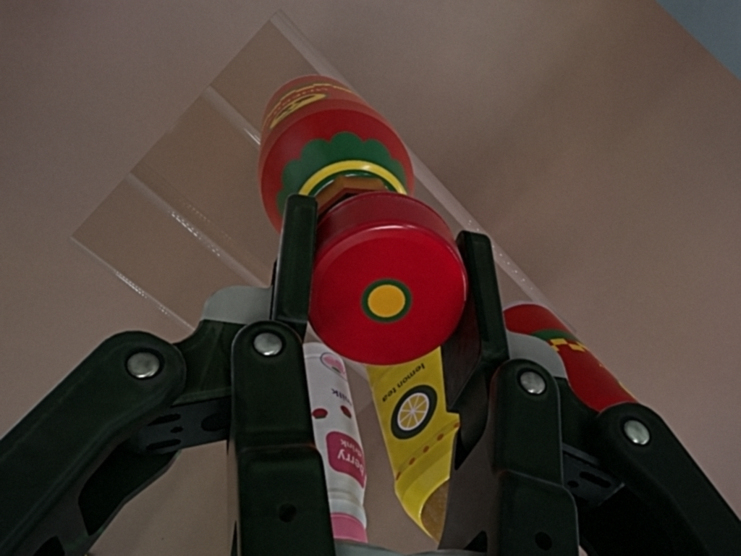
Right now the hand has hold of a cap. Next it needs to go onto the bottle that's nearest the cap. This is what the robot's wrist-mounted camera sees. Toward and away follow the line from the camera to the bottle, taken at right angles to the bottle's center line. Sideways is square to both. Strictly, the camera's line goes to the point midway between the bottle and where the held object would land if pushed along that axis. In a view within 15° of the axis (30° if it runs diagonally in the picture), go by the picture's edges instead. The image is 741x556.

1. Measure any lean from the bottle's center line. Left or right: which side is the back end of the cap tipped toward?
Left
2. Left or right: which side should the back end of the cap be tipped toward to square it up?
Right
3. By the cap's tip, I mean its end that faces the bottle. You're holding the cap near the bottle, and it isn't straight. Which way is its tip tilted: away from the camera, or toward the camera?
toward
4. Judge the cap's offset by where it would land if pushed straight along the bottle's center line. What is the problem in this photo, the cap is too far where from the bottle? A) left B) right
B
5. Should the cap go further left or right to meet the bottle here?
left
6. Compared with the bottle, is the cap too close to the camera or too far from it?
Too close
